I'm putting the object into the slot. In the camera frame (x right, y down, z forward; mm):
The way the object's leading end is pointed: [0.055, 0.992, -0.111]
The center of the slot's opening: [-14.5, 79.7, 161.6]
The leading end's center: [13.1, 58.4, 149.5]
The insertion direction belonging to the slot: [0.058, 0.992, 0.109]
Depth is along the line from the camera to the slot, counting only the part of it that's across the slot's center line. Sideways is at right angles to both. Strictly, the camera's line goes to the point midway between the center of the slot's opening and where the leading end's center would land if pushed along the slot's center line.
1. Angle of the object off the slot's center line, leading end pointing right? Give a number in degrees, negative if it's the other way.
-1
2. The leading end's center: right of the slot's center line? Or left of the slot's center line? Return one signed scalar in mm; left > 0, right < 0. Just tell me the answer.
-28.5
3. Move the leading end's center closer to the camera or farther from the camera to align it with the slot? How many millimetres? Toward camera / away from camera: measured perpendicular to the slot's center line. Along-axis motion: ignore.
Farther, 10.8 mm
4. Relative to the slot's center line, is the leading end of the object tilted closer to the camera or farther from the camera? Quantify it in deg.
Closer, 13 degrees
